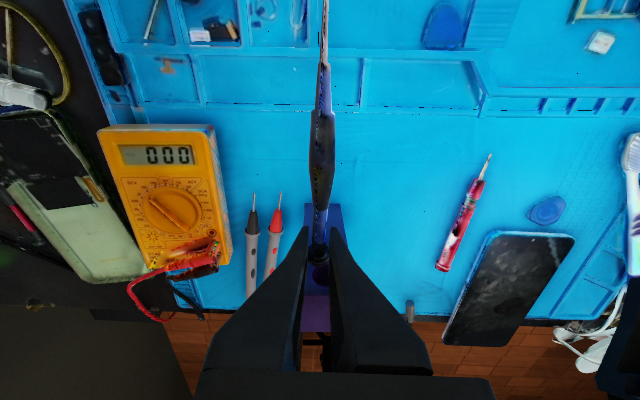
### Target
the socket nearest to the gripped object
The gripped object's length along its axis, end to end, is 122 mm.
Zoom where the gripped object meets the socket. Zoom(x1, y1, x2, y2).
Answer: zoom(240, 150, 390, 300)
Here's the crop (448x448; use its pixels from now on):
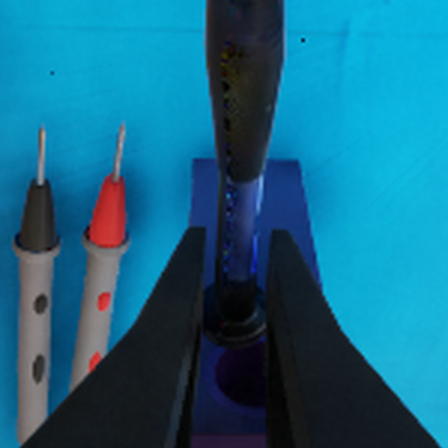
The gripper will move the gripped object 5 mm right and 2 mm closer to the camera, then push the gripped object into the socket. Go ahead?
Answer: Not yet. Tilt the gripped object's tail end 11° farther from the camera, pivoting on its leading end. Then make that move, and slide it straight in.
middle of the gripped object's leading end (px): (233, 320)
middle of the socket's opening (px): (257, 372)
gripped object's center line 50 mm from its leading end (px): (241, 107)
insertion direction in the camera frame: [-0.03, 0.87, 0.50]
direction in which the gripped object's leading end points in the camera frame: [-0.03, 0.76, 0.65]
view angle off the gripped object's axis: 37°
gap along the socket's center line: 11 mm
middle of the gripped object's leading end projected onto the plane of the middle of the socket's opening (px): (232, 365)
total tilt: 11°
